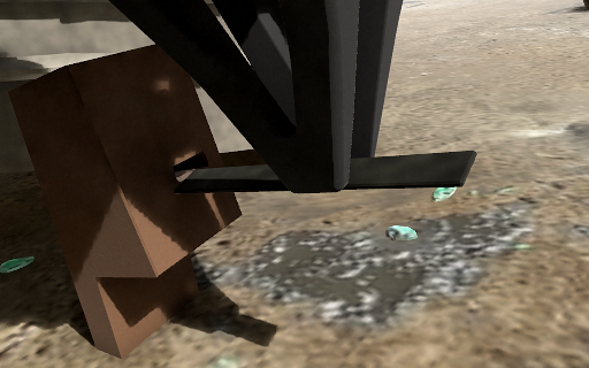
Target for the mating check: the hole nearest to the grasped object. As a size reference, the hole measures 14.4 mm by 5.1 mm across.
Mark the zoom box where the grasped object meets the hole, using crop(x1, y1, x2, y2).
crop(120, 90, 310, 280)
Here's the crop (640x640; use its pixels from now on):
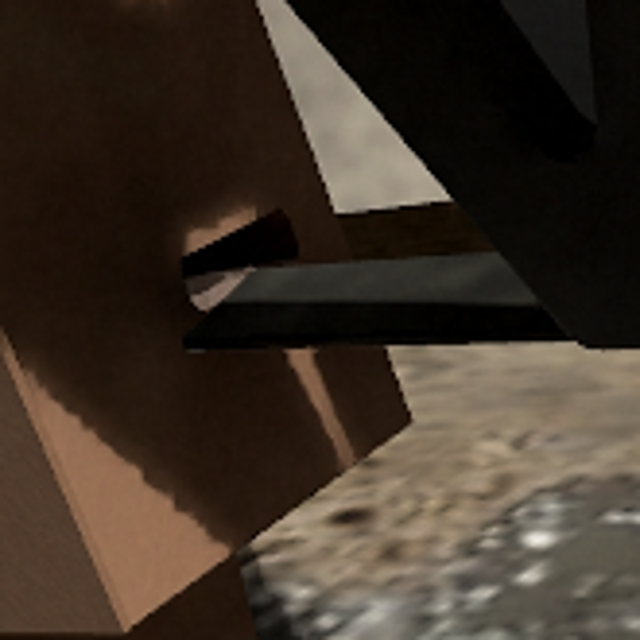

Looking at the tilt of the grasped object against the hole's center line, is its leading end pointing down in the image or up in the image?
Up

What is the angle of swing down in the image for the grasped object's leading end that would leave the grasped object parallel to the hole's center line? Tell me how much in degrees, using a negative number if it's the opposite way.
4.1

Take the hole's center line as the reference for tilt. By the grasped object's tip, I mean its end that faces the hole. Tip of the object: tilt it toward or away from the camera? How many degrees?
Toward, 2.9°

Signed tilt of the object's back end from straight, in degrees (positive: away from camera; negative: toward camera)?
-2.9°

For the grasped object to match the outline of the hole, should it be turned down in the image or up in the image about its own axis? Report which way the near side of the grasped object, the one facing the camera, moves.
Up

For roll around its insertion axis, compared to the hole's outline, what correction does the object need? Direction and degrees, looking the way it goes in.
Clockwise 14.4°

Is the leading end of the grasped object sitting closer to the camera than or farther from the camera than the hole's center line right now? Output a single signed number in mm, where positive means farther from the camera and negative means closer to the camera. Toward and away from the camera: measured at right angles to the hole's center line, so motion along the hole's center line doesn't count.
-5

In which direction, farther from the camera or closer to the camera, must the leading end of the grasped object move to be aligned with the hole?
Farther

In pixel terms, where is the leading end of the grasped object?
(220, 309)

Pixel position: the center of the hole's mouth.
(242, 258)

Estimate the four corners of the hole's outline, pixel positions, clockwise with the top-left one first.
(176, 260), (283, 205), (303, 255), (197, 314)

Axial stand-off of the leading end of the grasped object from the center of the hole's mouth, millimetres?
1 mm

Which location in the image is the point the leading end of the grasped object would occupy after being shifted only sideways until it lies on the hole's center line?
(251, 256)

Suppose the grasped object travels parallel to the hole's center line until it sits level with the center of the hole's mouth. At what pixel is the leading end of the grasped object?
(210, 311)
